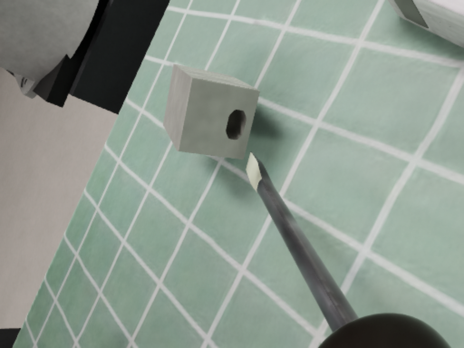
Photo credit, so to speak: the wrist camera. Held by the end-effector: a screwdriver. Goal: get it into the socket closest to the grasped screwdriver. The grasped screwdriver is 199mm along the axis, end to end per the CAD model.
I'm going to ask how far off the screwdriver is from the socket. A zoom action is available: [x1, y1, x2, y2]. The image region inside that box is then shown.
[180, 90, 290, 200]
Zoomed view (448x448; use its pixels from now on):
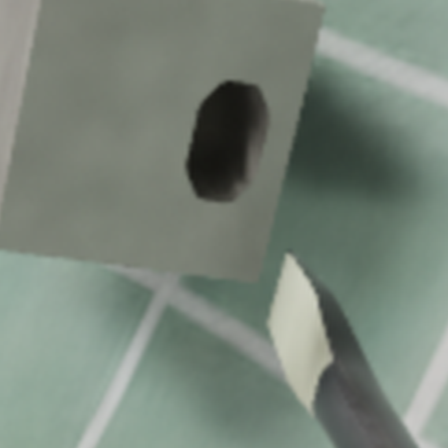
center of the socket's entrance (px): (227, 142)
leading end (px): (281, 289)
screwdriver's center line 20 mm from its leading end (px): (327, 366)
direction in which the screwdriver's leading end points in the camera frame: [-0.16, -0.36, 0.92]
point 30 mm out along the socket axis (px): (327, 227)
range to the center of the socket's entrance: 17.6 cm
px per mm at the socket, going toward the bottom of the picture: 9.1
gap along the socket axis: 20.7 mm
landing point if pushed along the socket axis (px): (218, 225)
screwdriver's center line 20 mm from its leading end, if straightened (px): (357, 366)
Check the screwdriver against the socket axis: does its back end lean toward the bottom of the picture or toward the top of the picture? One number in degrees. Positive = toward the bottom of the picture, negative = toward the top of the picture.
-1
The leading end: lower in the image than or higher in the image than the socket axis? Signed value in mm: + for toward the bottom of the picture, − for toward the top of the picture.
+9.1
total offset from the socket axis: 9.2 mm
